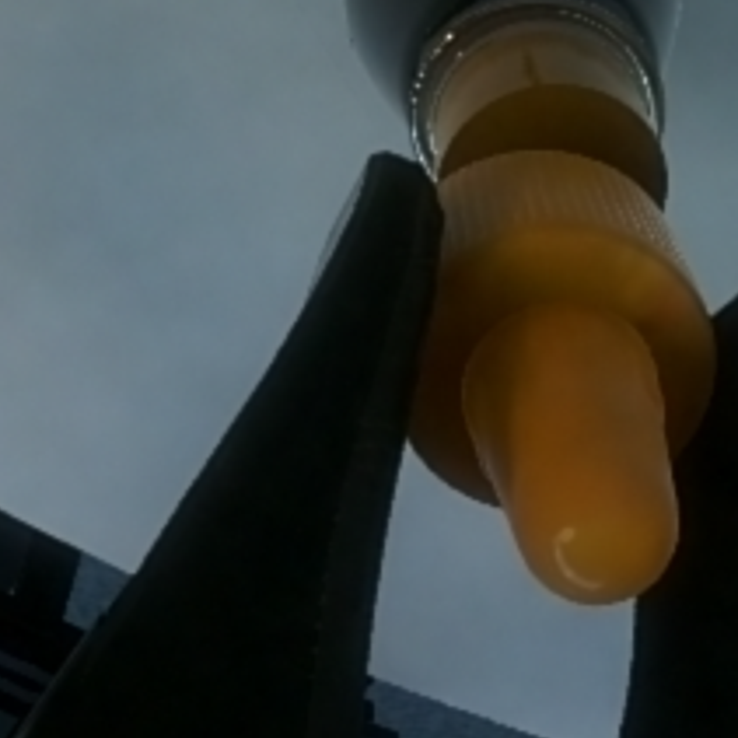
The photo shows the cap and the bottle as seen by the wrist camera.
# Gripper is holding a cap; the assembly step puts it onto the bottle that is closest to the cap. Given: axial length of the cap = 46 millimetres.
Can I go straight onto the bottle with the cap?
No. Swing the cap's tail end 3° left and 8° farther from the camera, pivoting on its leading end. Shift the cap 4 mm right and 7 mm closer to the camera. Then slide it straight on.
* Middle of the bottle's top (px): (552, 192)
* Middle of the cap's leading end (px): (532, 291)
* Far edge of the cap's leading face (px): (556, 416)
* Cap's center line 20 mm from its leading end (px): (558, 386)
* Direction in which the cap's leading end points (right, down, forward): [-0.14, -0.36, 0.92]
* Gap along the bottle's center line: 8 mm
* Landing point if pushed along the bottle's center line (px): (526, 251)
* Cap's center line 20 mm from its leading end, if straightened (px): (550, 414)
